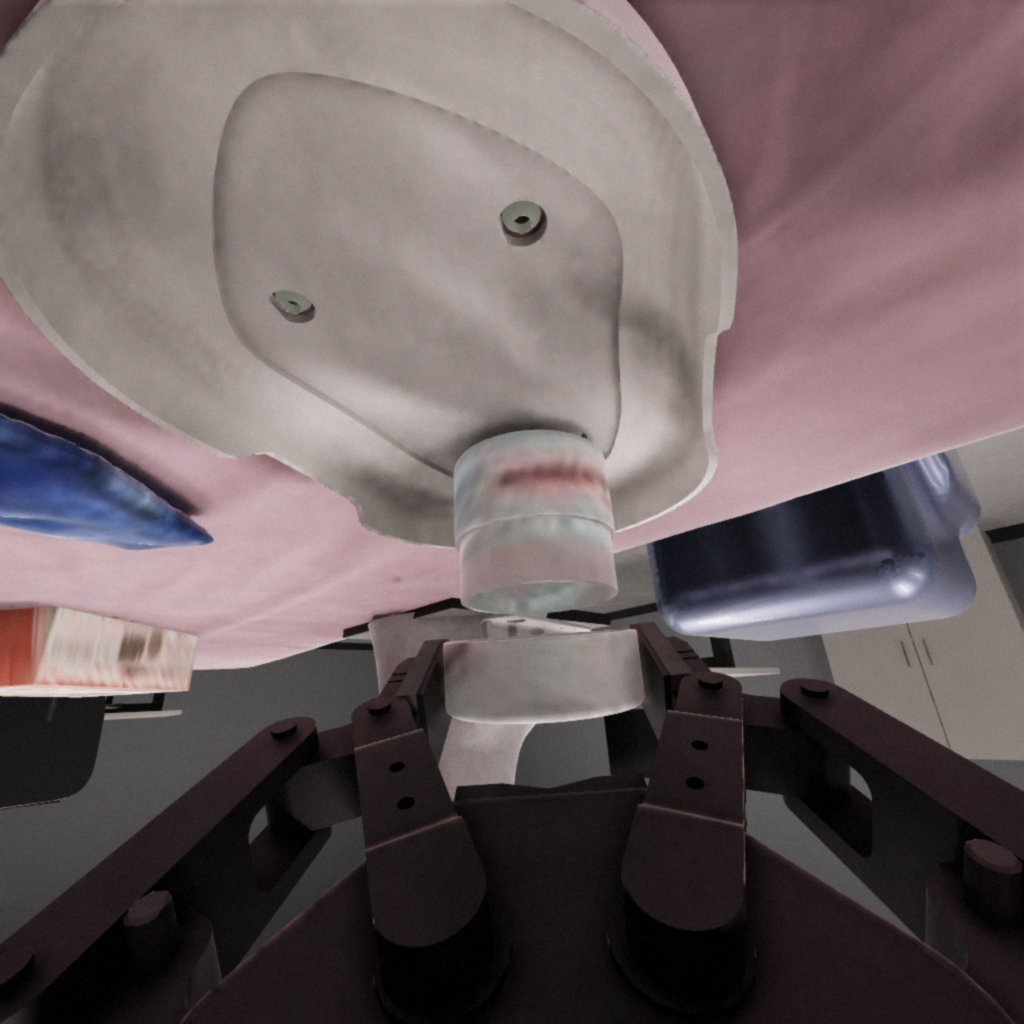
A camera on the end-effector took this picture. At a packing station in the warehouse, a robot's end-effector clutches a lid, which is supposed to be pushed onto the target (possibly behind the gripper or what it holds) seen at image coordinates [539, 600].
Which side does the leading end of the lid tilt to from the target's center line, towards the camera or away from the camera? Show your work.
If it were straight, the lid would be seen about 83° from end-on
It's seen about 91° from end-on
Its rear end leans 91 - 83 = 8° away from the camera, so its leading end points towards the camera
Answer: towards
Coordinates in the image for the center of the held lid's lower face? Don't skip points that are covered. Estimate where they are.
(539, 635)
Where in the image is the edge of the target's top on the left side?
(460, 605)
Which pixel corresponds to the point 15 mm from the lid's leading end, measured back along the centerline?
(543, 690)
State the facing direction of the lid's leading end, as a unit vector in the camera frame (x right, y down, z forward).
[-0.07, -0.97, 0.23]
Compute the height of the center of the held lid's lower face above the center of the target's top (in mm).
9.6 mm
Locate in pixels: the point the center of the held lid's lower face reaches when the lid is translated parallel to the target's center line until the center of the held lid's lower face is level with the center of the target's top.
(536, 603)
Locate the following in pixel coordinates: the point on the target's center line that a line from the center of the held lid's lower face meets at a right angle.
(541, 633)
